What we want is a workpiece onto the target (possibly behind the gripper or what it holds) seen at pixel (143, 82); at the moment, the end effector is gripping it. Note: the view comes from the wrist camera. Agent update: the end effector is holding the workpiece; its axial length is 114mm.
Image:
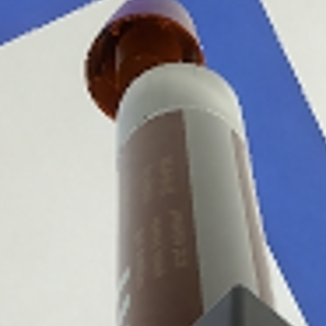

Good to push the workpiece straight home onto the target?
No. Swing the workpiece's rear end 4 deg left and 4 deg towards the camera, pivoting on its leading end. Move the workpiece 5.9 mm left. Then push it straight on.
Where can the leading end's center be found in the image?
(179, 119)
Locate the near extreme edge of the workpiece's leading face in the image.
(187, 61)
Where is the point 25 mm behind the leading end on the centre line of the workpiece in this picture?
(186, 197)
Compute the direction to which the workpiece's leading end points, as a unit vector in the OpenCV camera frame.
[-0.04, -0.29, 0.96]
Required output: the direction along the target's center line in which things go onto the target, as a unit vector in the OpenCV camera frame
[0.03, -0.21, 0.98]
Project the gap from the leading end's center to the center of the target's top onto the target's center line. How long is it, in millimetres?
17.2 mm
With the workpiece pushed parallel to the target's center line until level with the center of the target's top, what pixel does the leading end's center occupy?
(182, 84)
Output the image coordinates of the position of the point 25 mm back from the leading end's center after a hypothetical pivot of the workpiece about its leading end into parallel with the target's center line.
(173, 182)
